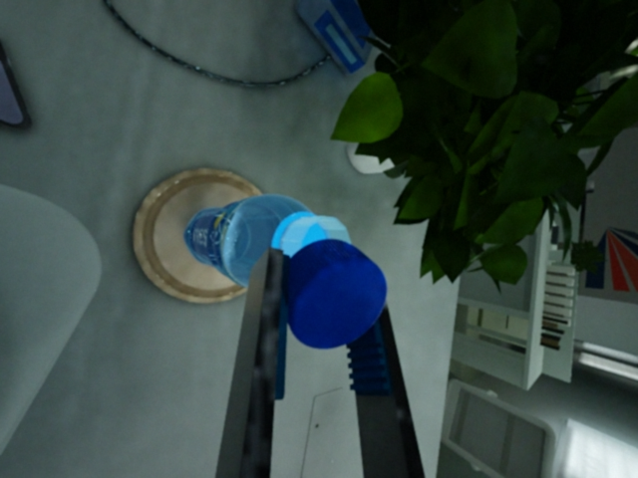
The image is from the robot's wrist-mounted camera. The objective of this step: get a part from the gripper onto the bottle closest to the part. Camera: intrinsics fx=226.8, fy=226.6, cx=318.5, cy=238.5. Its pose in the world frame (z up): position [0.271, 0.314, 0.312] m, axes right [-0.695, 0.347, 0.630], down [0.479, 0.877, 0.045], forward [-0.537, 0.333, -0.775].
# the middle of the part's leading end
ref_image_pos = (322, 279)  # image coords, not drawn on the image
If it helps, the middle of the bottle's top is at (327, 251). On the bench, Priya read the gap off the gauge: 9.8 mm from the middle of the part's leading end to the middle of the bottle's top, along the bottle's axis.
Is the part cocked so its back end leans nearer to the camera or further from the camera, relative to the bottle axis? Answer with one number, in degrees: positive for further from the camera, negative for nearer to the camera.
-10.7
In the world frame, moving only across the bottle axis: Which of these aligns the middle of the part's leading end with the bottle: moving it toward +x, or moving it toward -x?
-x
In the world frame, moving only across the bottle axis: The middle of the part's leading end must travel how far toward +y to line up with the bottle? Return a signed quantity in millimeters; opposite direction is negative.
-5.1
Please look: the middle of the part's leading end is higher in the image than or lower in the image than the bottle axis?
lower
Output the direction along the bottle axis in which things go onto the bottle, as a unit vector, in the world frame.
[0.00, 0.00, -1.00]
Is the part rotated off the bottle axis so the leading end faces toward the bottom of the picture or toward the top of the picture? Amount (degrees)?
up, 22.4°
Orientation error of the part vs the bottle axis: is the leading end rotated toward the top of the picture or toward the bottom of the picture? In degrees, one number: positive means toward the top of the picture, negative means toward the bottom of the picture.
22.4
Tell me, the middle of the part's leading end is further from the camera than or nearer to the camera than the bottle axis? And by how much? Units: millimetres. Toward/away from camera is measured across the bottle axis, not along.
nearer, 8.0 mm
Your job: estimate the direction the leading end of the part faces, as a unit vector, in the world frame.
[-0.38, -0.17, -0.91]
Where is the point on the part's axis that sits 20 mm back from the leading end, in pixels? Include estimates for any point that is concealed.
(343, 308)
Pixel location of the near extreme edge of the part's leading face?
(281, 269)
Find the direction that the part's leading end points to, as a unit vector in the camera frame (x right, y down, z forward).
[-0.37, -0.37, 0.85]
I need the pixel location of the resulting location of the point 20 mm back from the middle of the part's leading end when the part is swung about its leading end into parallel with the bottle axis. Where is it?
(356, 289)
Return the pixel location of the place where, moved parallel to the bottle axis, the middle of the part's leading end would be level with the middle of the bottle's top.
(309, 276)
